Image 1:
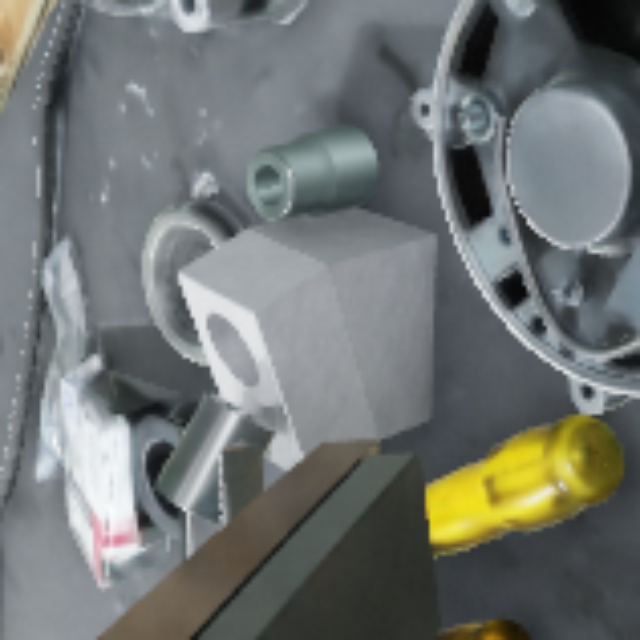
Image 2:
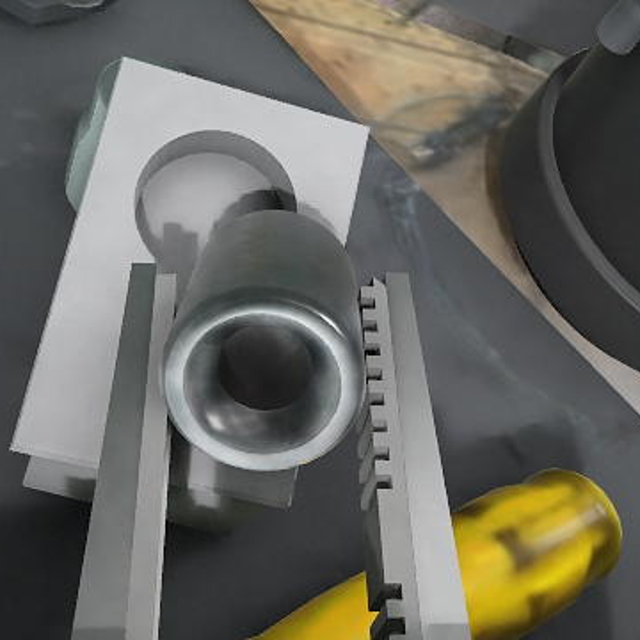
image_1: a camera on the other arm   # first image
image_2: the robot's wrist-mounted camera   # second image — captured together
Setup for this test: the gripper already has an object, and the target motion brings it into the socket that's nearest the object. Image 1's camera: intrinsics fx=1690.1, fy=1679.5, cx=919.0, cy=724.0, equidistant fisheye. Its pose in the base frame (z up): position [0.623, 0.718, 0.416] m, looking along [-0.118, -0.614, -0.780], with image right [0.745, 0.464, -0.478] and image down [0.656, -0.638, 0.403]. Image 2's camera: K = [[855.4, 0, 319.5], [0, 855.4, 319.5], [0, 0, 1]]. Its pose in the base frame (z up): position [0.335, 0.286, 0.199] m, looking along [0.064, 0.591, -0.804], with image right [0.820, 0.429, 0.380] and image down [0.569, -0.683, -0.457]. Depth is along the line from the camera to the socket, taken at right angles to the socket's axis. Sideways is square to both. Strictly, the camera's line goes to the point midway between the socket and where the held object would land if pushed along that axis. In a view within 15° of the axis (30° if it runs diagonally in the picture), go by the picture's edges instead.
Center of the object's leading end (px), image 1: (241, 412)
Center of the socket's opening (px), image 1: (232, 349)
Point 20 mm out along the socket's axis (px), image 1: (183, 382)
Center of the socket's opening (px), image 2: (216, 207)
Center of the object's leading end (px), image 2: (275, 288)
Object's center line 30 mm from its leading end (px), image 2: (264, 370)
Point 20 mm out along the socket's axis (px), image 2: (227, 167)
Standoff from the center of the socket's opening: 10 mm
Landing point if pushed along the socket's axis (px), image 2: (266, 300)
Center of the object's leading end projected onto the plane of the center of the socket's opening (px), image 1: (264, 396)

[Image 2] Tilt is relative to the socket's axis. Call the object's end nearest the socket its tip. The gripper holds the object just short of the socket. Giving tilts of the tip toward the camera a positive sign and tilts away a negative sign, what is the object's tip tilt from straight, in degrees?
-35°

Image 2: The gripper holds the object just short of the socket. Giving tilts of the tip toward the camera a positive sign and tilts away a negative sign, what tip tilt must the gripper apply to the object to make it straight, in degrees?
+35°

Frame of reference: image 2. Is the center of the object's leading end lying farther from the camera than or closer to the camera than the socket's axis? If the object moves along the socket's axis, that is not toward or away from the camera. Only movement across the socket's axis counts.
Closer

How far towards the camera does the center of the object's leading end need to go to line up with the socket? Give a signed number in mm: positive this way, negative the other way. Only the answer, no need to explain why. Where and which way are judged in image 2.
-12

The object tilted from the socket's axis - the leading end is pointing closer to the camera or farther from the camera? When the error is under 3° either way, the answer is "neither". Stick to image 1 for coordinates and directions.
Closer
